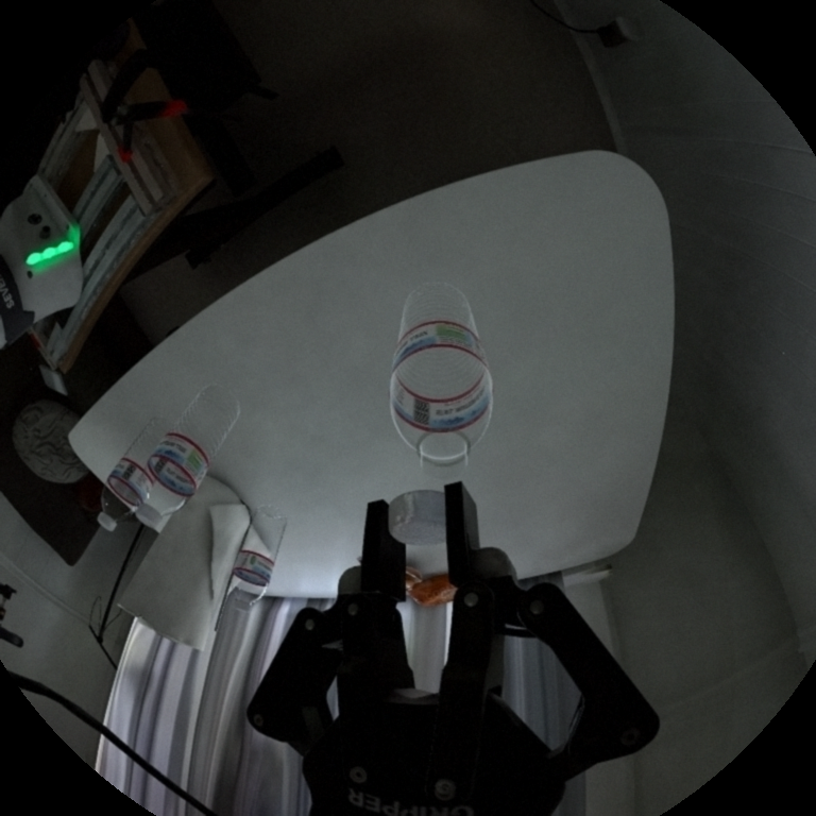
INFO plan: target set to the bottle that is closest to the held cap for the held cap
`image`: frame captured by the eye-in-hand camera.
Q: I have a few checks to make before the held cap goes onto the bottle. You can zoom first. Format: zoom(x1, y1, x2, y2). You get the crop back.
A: zoom(330, 360, 530, 560)
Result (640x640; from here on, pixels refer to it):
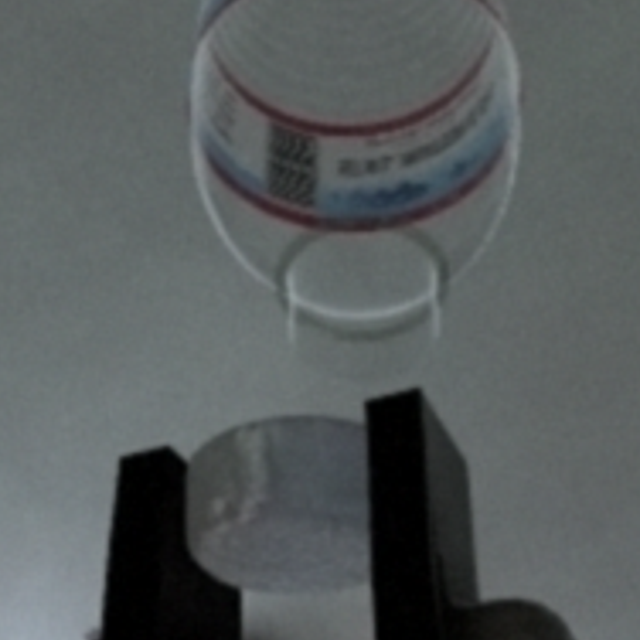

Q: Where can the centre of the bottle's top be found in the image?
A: (364, 333)

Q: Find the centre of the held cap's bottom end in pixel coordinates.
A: (299, 472)

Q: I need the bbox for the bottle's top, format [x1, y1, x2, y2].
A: [288, 280, 438, 380]

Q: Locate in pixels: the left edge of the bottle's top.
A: (288, 333)

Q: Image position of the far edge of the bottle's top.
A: (362, 380)

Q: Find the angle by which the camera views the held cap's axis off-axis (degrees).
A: 61°

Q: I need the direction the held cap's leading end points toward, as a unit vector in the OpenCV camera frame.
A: [0.01, -0.69, 0.72]

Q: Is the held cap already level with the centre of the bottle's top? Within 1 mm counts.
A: No

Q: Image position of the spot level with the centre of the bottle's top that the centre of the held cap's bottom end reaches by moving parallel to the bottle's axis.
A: (303, 304)

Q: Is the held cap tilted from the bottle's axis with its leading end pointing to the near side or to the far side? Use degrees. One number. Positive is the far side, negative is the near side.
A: -5

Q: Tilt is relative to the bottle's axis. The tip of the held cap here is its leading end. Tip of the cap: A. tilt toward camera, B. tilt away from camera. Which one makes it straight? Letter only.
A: B

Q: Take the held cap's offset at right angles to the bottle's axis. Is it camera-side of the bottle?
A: Yes.

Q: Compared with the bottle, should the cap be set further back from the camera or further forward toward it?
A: Further back

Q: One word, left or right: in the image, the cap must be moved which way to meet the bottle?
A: right

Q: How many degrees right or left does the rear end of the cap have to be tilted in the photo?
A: 2° left.

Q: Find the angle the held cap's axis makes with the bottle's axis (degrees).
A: 6°
